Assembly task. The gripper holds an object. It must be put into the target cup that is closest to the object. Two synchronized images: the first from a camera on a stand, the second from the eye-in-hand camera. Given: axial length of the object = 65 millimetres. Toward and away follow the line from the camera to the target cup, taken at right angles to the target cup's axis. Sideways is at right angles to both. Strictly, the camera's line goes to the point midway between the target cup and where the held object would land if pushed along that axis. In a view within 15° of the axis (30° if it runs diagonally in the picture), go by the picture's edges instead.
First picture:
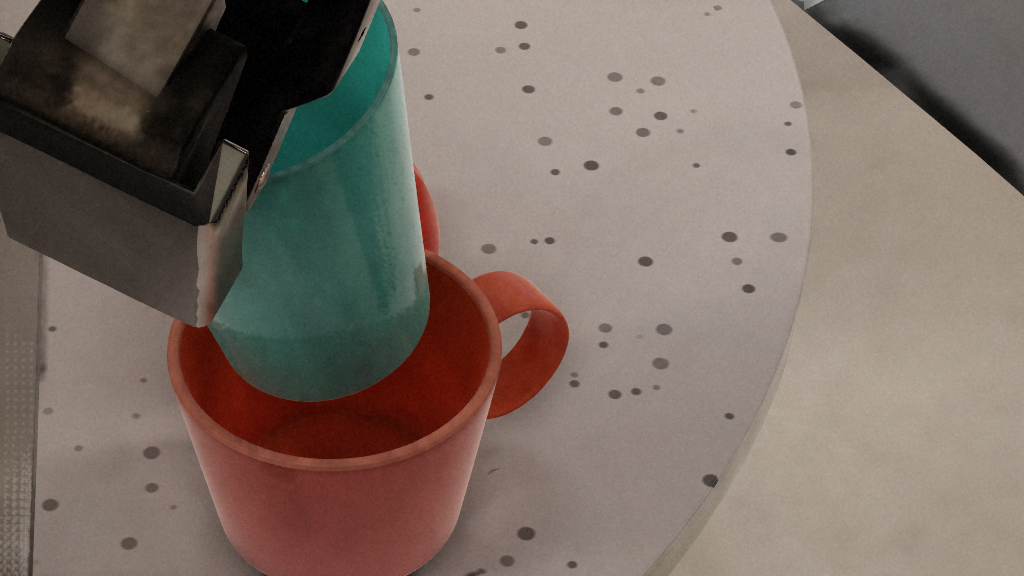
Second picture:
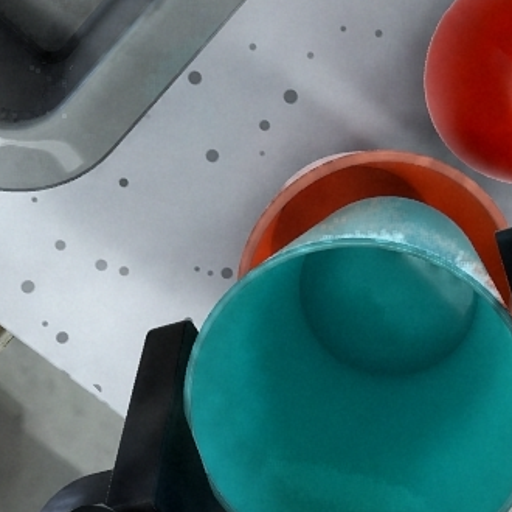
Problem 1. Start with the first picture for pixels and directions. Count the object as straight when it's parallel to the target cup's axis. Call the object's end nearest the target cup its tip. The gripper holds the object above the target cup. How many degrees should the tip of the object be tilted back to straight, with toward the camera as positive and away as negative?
+8°

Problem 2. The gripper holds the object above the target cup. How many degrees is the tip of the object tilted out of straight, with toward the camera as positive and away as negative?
-8°

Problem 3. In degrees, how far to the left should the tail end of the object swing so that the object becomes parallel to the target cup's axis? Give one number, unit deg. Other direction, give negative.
-10

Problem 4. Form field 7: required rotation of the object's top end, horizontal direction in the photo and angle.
Right, 10°

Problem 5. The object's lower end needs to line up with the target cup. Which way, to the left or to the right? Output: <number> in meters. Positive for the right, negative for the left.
0.0014

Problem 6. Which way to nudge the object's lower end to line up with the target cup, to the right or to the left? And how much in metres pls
0.0014 m right

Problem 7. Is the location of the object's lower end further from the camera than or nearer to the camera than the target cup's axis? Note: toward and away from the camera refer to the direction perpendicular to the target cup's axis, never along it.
further

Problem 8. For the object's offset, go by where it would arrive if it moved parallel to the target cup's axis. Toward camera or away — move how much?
2.4 mm toward the camera.
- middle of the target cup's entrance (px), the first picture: (334, 342)
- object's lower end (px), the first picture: (326, 317)
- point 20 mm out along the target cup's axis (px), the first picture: (332, 258)
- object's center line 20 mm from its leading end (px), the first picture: (301, 246)
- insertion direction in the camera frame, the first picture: [-0.03, 0.72, 0.69]
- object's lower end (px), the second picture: (388, 288)
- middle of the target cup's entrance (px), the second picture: (381, 295)
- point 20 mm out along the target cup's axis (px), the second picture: (400, 327)
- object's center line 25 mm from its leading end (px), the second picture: (380, 325)
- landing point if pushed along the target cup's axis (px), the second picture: (385, 282)
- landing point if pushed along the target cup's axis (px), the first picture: (326, 333)

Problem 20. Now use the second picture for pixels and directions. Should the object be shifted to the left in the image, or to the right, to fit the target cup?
It should be shifted to the left.

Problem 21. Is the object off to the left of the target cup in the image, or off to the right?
It's off to the right.
